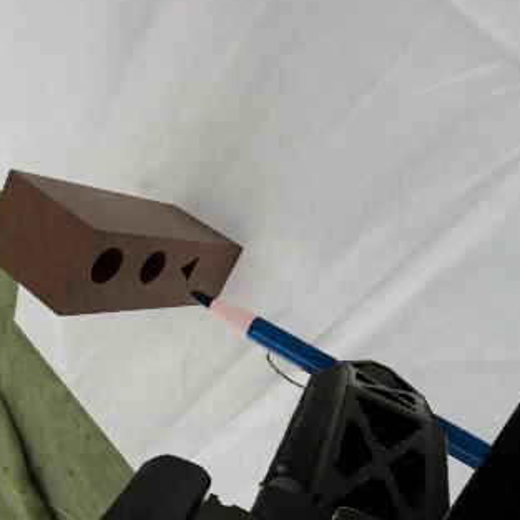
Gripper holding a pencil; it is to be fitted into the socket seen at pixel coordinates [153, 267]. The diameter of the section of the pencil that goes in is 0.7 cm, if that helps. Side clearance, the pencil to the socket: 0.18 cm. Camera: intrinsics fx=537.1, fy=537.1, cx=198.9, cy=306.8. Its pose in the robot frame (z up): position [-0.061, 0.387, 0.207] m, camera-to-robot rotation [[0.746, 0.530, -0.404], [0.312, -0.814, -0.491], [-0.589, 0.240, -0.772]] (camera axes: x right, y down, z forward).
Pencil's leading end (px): [191, 292]
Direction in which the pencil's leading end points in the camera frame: [-0.80, -0.46, 0.38]
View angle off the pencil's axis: 66°
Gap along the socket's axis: 10.5 mm
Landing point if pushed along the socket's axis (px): [165, 274]
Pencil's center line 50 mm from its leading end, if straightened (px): [337, 394]

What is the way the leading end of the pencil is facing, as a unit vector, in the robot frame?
[-1.00, -0.06, 0.07]

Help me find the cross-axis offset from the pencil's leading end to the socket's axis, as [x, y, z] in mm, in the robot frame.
[0.0, 3.9, 7.1]

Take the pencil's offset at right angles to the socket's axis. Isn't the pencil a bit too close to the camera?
No

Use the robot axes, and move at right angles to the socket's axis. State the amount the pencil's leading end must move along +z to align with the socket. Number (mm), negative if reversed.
7.1

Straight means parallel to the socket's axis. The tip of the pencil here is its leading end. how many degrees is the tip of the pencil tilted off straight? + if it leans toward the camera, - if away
+2°

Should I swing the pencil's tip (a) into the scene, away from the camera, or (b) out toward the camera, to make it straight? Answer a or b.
a

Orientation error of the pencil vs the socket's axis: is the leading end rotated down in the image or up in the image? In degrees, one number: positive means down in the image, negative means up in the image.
5

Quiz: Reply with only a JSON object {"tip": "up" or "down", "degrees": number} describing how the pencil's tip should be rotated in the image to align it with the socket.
{"tip": "up", "degrees": 5}
